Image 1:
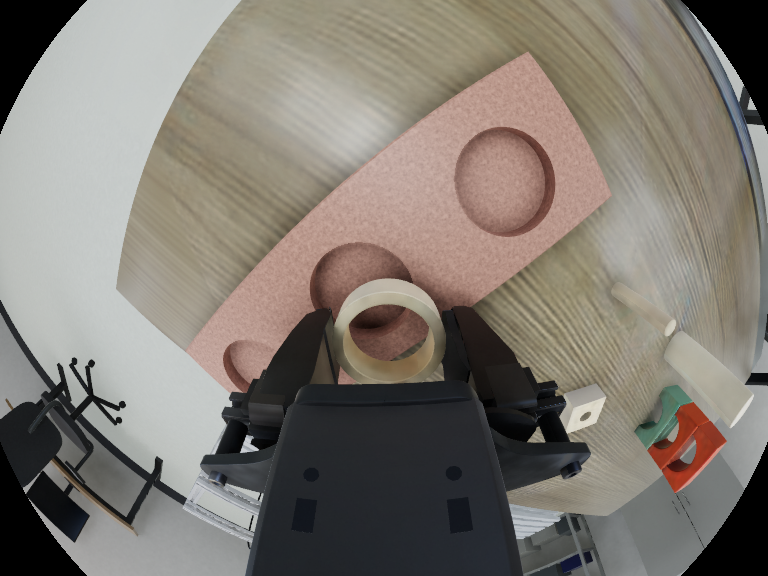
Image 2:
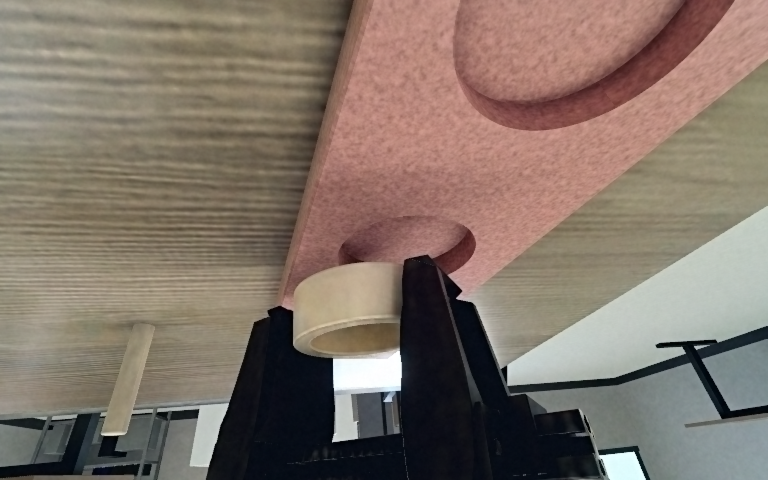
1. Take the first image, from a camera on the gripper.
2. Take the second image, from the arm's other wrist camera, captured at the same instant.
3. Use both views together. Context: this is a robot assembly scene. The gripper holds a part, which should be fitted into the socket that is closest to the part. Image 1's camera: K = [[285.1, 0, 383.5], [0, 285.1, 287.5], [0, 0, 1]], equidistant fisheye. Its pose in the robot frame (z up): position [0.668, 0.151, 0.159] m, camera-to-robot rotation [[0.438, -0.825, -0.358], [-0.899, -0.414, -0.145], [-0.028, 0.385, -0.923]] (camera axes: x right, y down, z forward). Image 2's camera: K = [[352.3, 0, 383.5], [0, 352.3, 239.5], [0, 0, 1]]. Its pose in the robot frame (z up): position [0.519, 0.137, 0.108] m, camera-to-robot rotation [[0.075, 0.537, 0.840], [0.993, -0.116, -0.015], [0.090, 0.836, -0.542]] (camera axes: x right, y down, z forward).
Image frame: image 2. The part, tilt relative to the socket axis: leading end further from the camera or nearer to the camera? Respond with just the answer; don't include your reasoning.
Nearer

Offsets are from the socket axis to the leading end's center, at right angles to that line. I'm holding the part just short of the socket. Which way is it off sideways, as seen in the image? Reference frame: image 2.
Left.

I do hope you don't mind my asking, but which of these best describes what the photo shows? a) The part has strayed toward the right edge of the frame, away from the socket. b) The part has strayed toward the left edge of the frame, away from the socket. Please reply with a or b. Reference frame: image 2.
b

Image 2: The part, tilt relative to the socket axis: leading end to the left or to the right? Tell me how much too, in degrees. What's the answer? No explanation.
1.3° left

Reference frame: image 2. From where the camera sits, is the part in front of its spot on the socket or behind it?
in front
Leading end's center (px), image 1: x=389, y=326
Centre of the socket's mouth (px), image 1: x=361, y=294
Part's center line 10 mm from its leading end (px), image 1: x=389, y=339
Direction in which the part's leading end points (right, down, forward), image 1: [0.02, -0.33, 0.94]
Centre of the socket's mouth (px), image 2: x=406, y=256
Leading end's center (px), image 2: x=363, y=291
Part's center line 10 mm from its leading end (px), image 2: x=366, y=323
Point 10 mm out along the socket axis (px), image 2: x=410, y=284
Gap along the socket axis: 11.7 mm
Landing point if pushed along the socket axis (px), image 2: x=361, y=257
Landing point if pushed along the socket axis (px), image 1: x=389, y=313
